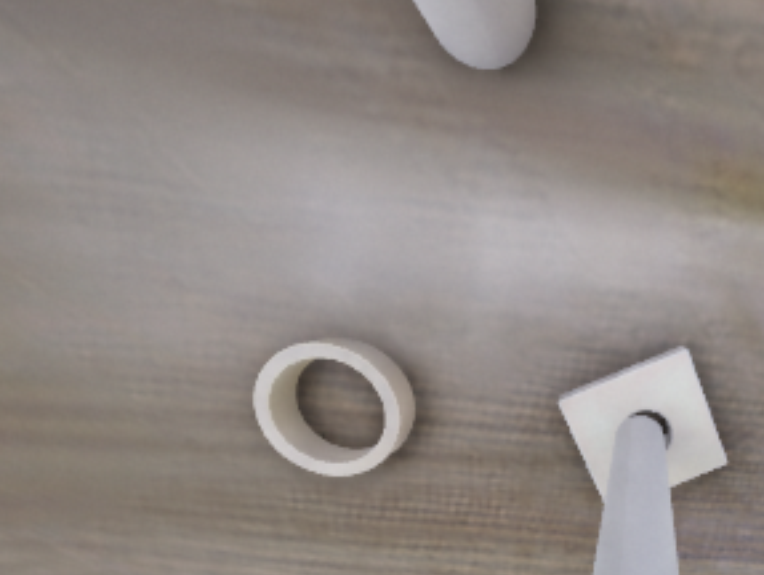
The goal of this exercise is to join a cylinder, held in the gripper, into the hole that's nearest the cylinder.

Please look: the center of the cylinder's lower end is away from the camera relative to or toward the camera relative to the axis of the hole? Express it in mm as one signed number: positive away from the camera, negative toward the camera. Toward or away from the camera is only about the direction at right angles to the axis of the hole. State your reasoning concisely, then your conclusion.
Leading end at (639, 438), hole at (646, 435)
Gap along the axis ≈ 17.1 mm
Pushed straight in, it lands at (634, 424)
Its miss has a component of 14.3 px toward the camera
Scale that way ≈ 2.88 px/mm
Offset = 14.3 / 2.88 = 5.0 mm
So: -5.0

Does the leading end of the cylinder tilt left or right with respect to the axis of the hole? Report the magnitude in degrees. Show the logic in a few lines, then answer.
Leading end at (639, 438)
50 mm back along its center line: (634, 520)
If it were straight, that would be at (661, 505)
The difference has a component of 31.0 px left
At about 4.74 px/mm, that's 31.0 / 4.74 = 6.5 mm
Its rear end leans asin(6.5 / 50) = 7° that way, so its leading end points right
So: right, 7°

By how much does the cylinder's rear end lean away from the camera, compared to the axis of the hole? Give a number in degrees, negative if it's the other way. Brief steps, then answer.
Leading end at (639, 438)
50 mm back along its center line: (634, 520)
If it were straight, that would be at (661, 505)
The difference has a component of 5.7 px away from the camera
At about 4.31 px/mm, that's 5.7 / 4.31 = 1.3 mm
Its rear end leans asin(1.3 / 50) = 1° that way, so its leading end points toward the camera
So: +1
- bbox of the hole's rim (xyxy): [620, 410, 671, 459]
